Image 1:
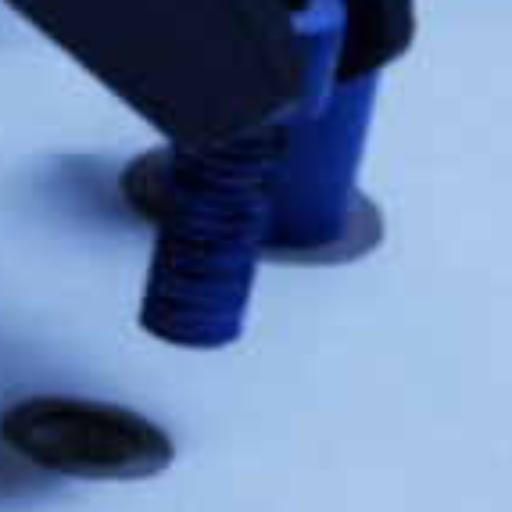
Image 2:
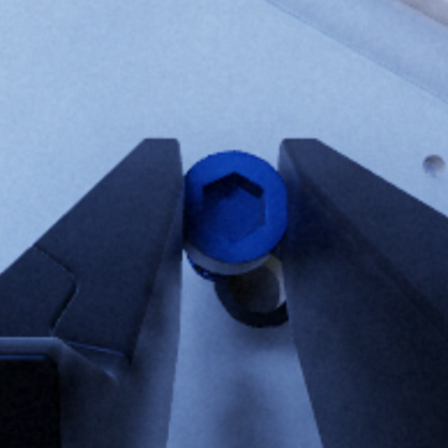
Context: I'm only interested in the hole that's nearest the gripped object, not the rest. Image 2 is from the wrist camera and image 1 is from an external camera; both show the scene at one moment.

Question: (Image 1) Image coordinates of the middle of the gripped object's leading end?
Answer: (189, 327)
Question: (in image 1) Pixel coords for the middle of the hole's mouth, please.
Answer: (87, 437)
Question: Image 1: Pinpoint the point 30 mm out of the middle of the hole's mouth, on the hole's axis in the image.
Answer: (162, 85)
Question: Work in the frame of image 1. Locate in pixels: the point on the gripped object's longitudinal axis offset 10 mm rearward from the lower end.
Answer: (215, 210)
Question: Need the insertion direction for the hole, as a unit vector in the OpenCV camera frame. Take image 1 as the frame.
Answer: [-0.22, 0.89, 0.39]
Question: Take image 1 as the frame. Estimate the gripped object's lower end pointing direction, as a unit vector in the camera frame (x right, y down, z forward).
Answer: [-0.23, 0.89, 0.39]
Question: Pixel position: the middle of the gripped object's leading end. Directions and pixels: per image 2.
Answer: (215, 251)
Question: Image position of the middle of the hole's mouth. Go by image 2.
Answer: (259, 281)
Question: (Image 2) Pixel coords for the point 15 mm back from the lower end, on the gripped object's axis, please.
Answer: (224, 229)
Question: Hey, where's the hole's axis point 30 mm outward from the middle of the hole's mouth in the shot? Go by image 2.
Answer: (292, 244)
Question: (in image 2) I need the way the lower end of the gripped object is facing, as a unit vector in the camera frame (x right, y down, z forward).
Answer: [-0.01, 0.34, 0.94]
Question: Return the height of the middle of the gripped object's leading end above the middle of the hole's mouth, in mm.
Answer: 8.6
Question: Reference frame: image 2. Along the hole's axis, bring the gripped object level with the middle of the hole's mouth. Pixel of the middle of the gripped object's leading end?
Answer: (210, 261)
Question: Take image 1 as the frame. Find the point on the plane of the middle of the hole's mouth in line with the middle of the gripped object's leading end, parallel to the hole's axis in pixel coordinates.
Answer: (167, 425)
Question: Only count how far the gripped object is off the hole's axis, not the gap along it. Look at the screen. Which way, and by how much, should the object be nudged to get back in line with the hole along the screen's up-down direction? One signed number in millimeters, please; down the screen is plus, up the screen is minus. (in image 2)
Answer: +2.8 mm
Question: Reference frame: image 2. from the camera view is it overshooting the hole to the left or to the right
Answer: to the left
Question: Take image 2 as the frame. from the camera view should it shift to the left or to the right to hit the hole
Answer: to the right
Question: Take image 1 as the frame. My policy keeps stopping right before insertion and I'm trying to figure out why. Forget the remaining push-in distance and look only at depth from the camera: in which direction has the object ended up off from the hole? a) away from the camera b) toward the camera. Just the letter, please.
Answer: a
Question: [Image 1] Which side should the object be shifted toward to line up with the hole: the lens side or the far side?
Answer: the lens side
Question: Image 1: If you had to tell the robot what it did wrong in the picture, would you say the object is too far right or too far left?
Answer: I'd say it's too far right.
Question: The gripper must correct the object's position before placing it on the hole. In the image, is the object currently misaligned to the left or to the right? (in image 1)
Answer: To the right
